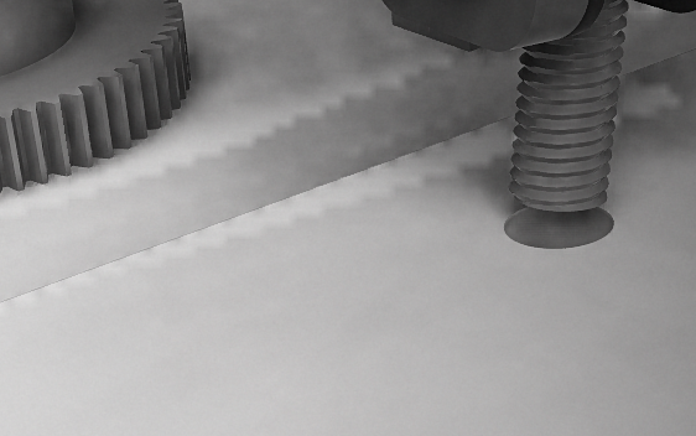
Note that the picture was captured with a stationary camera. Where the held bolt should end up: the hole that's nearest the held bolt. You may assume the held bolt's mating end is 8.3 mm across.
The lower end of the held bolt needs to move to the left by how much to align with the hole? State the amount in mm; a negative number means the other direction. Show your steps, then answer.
Lower end at (557, 195), hole at (558, 223)
Gap along the axis ≈ 2.5 mm
Pushed straight in, it lands at (557, 221)
Its miss has a component of 1.4 px to the left
Scale that way ≈ 11.97 px/mm
Offset = 1.4 / 11.97 = 0.1 mm
=> -0.1
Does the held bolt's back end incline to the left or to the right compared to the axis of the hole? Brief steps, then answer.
Lower end at (557, 195)
10 mm back along its center line: (567, 85)
If it were straight, that would be at (557, 89)
The difference has a component of 10.3 px to the right
At about 12.51 px/mm, that's 10.3 / 12.51 = 0.8 mm
Its back end leans asin(0.8 / 10) = 5° that way, so its lower end points to the left
=> Right
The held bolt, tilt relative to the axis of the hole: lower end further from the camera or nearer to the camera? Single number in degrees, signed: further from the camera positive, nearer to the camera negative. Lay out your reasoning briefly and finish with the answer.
Lower end at (557, 195)
10 mm back along its center line: (567, 85)
If it were straight, that would be at (557, 89)
The difference has a component of 4.0 px further from the camera
At about 4.56 px/mm, that's 4.0 / 4.56 = 0.9 mm
Its back end leans asin(0.9 / 10) = 5° that way, so its lower end points nearer to the camera
=> -5
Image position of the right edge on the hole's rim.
(613, 221)
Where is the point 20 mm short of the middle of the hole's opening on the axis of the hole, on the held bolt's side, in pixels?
(559, 6)
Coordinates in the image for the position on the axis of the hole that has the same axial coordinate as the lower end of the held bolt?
(558, 197)
